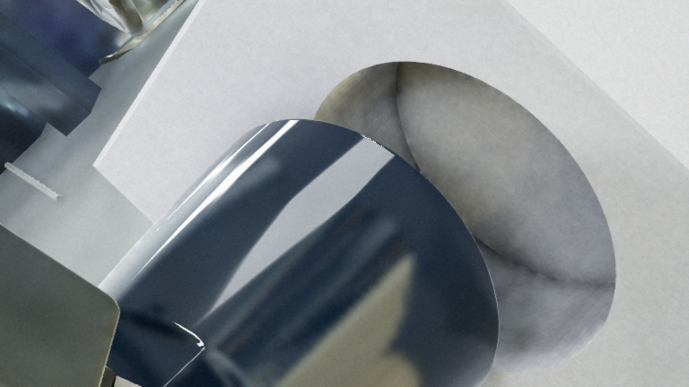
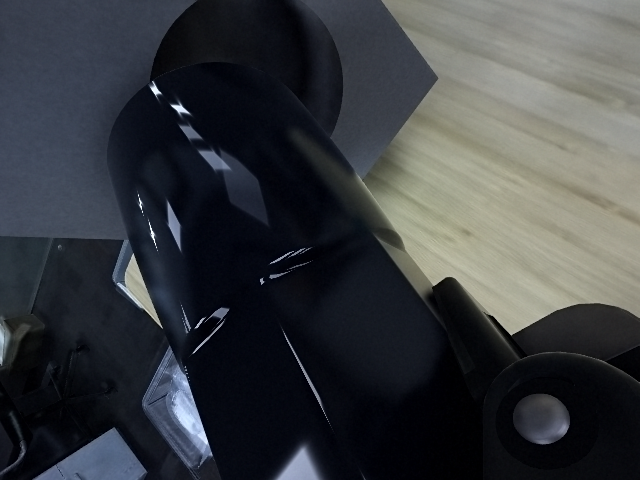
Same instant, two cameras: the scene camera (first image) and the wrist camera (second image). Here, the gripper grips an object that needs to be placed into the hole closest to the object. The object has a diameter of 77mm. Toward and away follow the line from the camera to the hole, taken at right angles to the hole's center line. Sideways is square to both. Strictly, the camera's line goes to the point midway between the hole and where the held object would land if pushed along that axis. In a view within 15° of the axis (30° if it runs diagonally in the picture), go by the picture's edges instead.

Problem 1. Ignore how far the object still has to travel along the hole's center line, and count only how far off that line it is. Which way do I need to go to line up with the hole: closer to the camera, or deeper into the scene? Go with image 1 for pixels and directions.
Closer to the camera.

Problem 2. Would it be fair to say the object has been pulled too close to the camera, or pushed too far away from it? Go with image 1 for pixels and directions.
pushed
